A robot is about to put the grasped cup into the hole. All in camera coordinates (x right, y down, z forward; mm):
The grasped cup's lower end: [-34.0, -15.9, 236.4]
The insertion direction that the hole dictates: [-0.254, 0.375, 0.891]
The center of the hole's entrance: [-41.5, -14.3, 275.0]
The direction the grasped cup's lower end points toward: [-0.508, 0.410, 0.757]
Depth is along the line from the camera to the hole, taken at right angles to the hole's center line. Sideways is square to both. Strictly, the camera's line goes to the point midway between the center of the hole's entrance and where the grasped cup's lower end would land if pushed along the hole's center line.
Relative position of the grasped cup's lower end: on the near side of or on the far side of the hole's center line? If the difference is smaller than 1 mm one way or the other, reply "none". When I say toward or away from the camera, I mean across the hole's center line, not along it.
Near side

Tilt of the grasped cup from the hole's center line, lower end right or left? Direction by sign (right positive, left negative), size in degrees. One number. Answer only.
-15

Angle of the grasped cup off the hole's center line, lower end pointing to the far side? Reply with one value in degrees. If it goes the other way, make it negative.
-8
